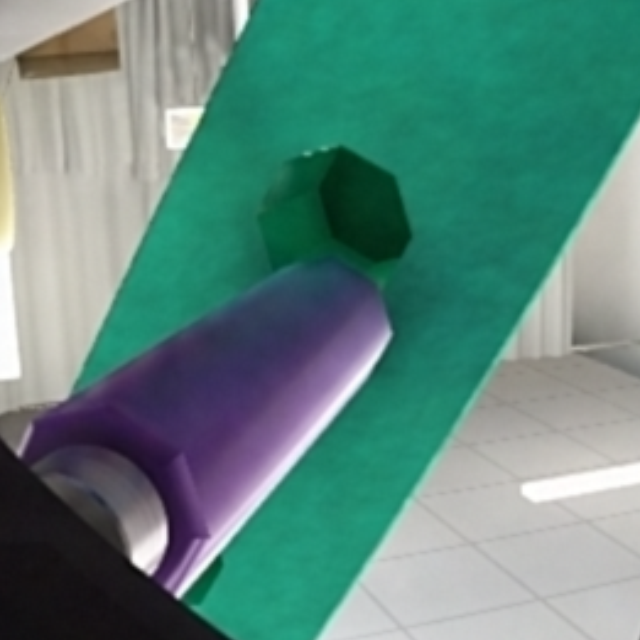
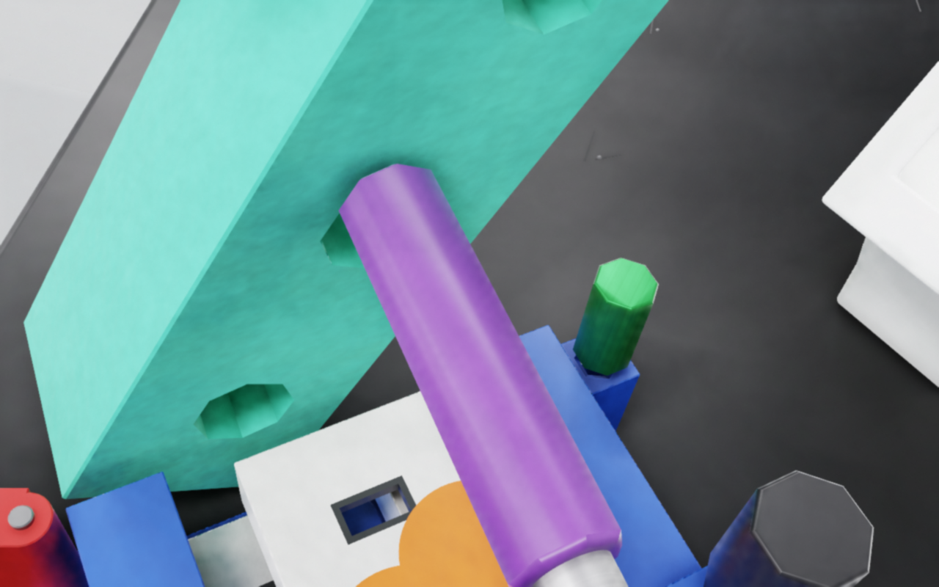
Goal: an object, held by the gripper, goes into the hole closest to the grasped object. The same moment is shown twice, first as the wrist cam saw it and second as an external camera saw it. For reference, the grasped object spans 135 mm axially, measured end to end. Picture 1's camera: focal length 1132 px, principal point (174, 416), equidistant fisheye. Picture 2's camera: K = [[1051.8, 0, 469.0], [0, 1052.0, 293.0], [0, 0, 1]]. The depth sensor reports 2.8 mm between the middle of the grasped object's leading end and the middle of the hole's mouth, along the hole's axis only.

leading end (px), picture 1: (327, 320)
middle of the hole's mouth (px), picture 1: (332, 225)
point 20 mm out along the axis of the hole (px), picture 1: (295, 246)
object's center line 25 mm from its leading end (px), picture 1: (276, 364)
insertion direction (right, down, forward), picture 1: [0.37, -0.29, 0.88]
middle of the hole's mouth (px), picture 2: (377, 230)
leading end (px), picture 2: (386, 195)
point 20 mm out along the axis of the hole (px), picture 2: (414, 311)
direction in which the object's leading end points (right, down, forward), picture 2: [-0.39, -0.77, 0.51]
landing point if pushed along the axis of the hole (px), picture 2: (381, 184)
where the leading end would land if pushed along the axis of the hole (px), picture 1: (332, 316)

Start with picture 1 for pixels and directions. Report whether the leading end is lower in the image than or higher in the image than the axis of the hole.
lower

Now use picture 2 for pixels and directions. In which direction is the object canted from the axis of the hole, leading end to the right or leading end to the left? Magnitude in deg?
0 degrees
